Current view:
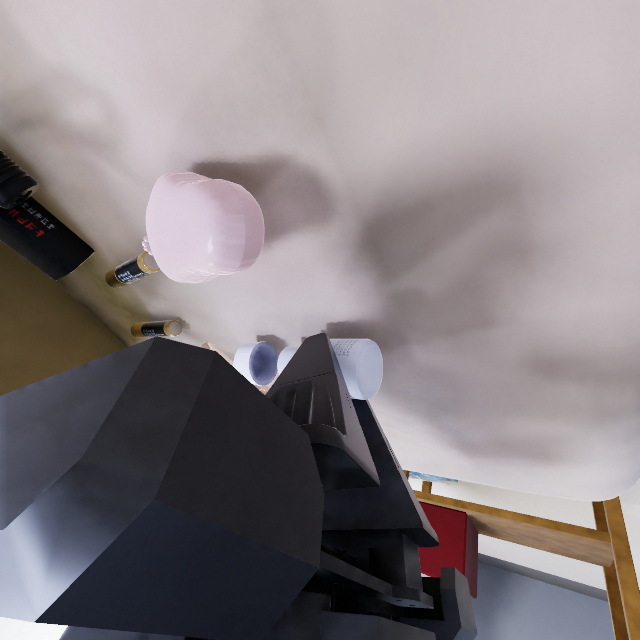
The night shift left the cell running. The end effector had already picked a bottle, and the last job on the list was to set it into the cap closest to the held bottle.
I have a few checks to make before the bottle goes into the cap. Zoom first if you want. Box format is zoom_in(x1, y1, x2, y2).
zoom_in(210, 290, 410, 490)
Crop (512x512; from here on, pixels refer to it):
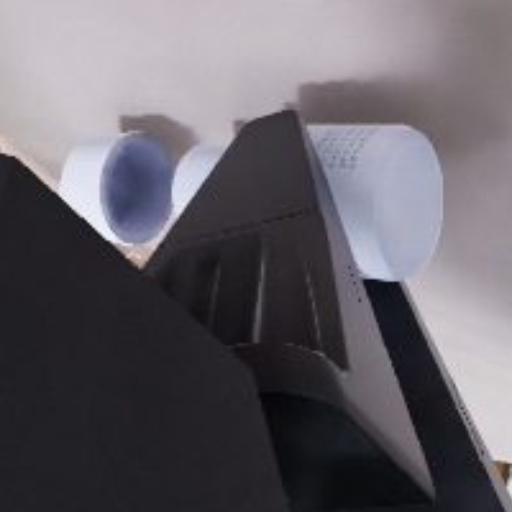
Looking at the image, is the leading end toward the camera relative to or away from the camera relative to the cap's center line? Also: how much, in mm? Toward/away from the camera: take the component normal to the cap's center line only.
Away, 0.1 mm
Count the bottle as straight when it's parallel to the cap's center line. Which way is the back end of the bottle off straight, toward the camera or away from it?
Toward the camera, by 4°.
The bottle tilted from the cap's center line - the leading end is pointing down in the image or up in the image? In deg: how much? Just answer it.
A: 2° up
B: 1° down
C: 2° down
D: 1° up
A
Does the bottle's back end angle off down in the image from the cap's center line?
Yes
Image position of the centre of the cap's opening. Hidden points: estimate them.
[139, 187]
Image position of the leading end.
[204, 189]
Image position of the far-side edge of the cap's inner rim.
[171, 188]
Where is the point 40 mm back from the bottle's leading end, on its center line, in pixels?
[371, 200]
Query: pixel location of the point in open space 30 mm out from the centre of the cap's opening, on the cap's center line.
[252, 190]
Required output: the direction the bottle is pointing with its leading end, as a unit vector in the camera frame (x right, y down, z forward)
[-0.80, 0.03, 0.59]
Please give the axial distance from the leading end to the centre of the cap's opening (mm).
17.8 mm
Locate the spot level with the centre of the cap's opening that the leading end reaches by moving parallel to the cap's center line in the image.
[140, 187]
